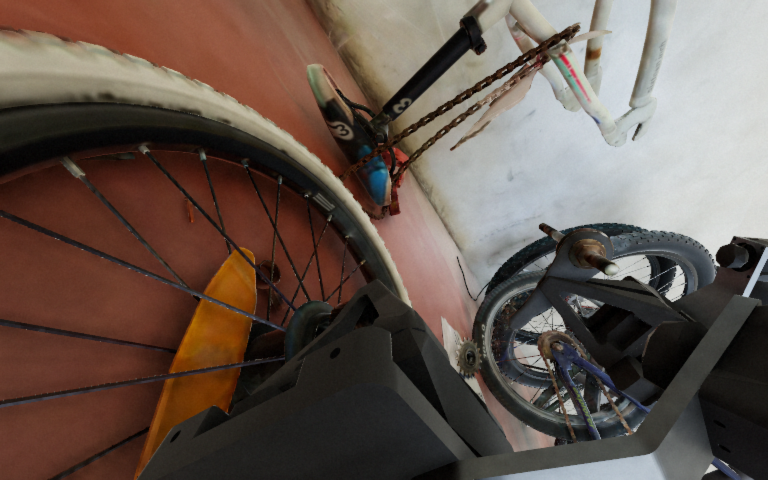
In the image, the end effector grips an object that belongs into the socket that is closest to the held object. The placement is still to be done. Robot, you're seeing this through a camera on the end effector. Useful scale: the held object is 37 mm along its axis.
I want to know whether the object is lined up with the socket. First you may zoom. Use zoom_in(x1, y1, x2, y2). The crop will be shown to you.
zoom_in(240, 250, 400, 410)
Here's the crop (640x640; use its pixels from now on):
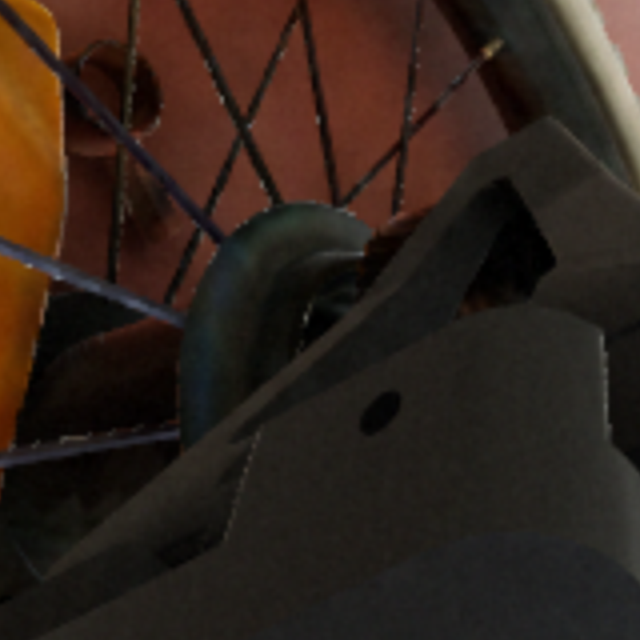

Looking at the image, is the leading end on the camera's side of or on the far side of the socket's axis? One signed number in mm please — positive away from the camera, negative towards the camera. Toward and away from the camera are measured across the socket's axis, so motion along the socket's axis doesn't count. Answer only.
+5.2

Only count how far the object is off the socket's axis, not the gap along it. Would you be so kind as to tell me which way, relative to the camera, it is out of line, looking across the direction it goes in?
Away from the camera

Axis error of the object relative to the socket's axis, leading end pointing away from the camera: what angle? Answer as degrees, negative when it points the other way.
+9

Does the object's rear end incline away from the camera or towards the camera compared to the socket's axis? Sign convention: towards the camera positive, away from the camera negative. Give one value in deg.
+9

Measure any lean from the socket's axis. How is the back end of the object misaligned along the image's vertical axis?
Tilted down

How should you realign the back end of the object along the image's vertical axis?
Tilt it up

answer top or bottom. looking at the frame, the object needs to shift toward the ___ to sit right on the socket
bottom

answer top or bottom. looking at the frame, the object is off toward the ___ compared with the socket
top
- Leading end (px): (406, 293)
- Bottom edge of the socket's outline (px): (412, 505)
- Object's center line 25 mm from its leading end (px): (531, 262)
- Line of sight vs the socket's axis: 52°
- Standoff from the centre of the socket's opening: 3.8 mm
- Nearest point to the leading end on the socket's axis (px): (404, 375)
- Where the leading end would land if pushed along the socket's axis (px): (387, 300)
